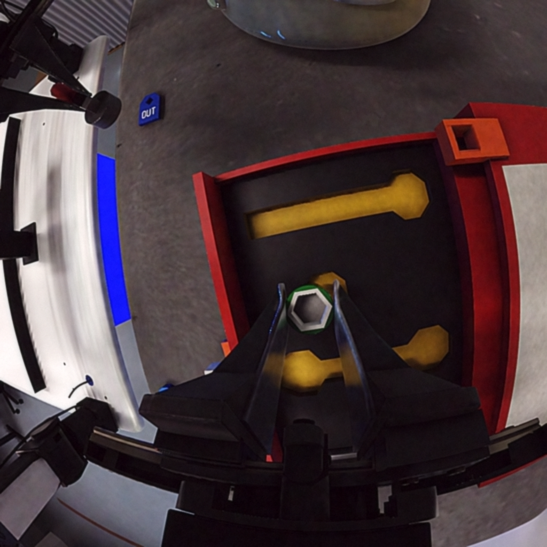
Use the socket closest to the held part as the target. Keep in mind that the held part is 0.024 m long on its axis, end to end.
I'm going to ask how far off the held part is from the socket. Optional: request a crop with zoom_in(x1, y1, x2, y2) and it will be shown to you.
zoom_in(250, 260, 360, 370)
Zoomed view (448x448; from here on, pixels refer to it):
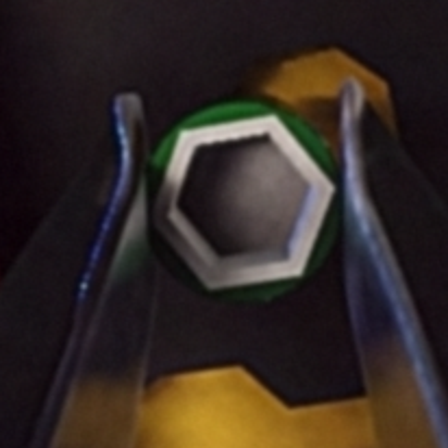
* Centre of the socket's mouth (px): (307, 135)
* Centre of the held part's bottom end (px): (247, 177)
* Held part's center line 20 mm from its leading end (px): (242, 198)
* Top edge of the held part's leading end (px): (249, 91)
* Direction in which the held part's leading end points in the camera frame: [0.16, -0.01, 0.99]
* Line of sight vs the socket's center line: 11°

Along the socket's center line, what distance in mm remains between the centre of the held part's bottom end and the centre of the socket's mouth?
Can't tell exactly when looking along the axis: probably 4 to 20 mm. A side view would help.
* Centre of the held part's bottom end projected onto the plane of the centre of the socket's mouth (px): (251, 159)
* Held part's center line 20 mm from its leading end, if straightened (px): (237, 218)

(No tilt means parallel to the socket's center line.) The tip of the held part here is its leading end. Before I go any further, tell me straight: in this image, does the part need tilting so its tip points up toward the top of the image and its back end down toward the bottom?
Yes

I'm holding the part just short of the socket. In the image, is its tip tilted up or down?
Down

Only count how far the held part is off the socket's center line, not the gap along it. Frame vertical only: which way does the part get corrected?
Toward the top
